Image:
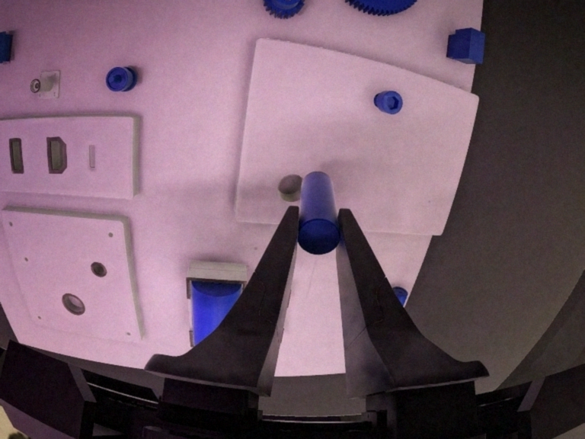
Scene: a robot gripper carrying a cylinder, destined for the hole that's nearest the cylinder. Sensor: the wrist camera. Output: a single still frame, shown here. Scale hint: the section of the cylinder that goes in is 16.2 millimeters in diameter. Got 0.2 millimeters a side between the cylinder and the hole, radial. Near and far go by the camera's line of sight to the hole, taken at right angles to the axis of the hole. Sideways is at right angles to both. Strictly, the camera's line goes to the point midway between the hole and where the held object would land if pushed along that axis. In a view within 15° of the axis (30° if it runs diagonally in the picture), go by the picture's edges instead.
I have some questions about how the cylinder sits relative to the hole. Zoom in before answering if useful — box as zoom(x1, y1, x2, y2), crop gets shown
zoom(270, 100, 420, 250)
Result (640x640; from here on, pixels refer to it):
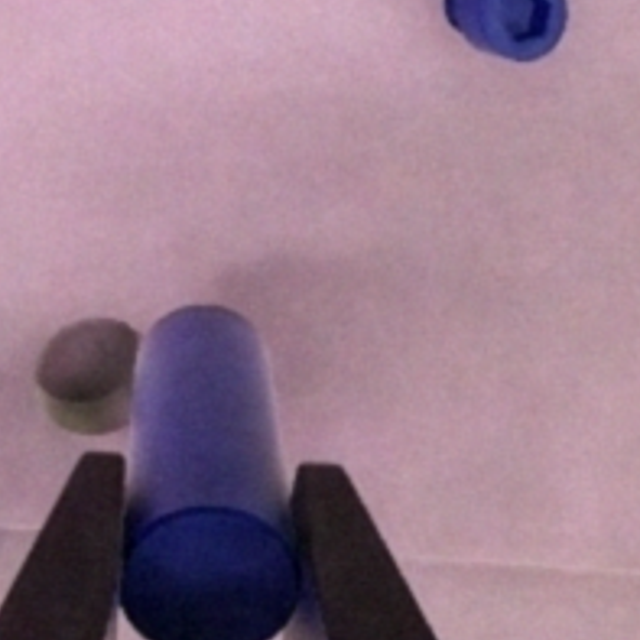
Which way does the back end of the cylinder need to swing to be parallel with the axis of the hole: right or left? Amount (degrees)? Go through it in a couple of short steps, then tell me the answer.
Leading end at (203, 365)
30 mm back along its center line: (204, 480)
If it were straight, that would be at (271, 457)
The difference has a component of 69.1 px left
At about 9.97 px/mm, that's 69.1 / 9.97 = 6.9 mm
Its back end leans asin(6.9 / 30) = 13° that way, so its leading end points right
Final answer: 13° right
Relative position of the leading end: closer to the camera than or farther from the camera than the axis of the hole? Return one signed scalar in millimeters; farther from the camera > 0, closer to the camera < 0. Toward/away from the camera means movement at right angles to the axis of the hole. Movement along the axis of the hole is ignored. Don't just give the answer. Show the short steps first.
Leading end at (203, 365), hole at (96, 377)
Gap along the axis ≈ 20.0 mm
Pushed straight in, it lands at (169, 320)
Its miss has a component of 10.9 px closer to the camera
Scale that way ≈ 6.92 px/mm
Offset = 10.9 / 6.92 = 1.6 mm
Final answer: -1.6
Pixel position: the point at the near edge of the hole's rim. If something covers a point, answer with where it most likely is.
(64, 327)
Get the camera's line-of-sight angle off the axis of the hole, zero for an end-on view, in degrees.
20
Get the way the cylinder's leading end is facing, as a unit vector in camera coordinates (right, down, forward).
[0.07, -0.49, 0.87]
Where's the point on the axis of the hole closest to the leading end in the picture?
(121, 429)
